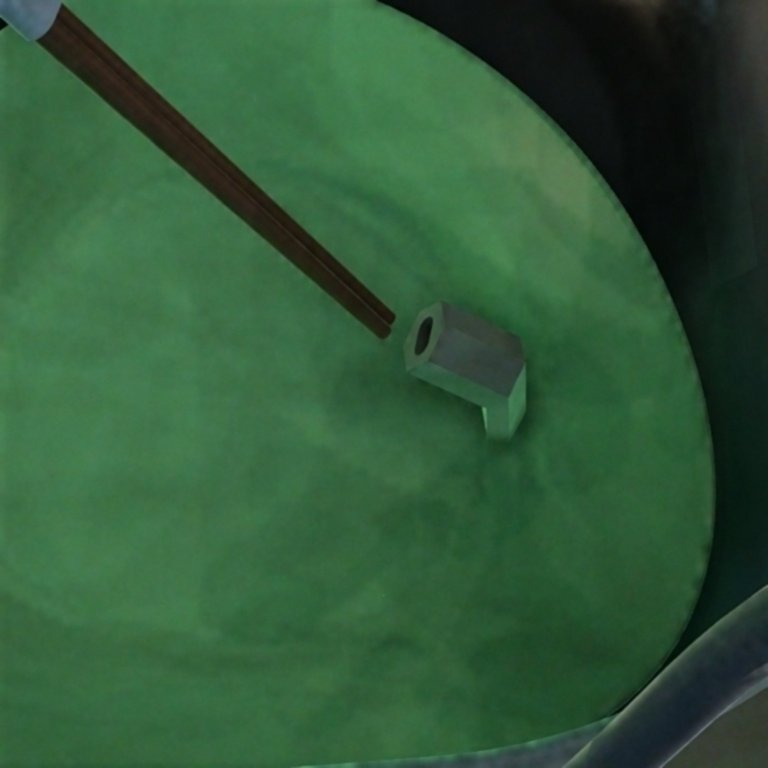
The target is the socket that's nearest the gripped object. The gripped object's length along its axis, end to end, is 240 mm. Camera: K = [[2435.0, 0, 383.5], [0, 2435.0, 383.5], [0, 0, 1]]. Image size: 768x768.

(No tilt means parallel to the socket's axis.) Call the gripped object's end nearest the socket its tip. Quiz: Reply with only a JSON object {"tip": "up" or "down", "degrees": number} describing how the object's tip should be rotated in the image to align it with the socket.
{"tip": "up", "degrees": 13.7}

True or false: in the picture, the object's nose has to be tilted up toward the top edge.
True

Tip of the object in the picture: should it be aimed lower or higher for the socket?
higher

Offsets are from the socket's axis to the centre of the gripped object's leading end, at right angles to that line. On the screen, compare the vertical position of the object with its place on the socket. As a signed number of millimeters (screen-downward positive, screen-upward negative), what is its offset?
+1.6 mm

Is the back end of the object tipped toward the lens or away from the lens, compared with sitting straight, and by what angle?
Toward the lens, 13.6°

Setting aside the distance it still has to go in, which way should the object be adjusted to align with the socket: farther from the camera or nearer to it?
Nearer
